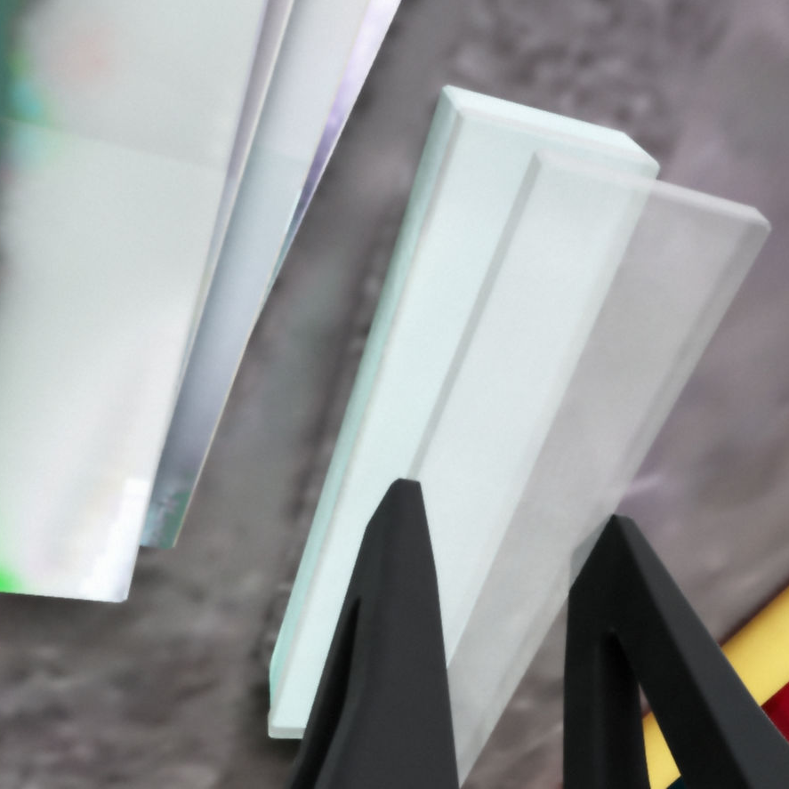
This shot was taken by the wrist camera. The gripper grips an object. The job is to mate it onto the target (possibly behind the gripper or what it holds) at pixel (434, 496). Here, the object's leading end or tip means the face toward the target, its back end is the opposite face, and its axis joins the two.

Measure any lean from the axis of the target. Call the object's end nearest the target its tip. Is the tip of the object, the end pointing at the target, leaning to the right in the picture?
Yes
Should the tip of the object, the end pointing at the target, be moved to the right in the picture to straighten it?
No
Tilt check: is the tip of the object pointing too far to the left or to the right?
right
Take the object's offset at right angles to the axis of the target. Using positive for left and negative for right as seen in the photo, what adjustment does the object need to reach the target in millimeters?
+5.1 mm
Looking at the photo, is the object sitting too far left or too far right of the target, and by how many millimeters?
Too far right, 5.1 mm
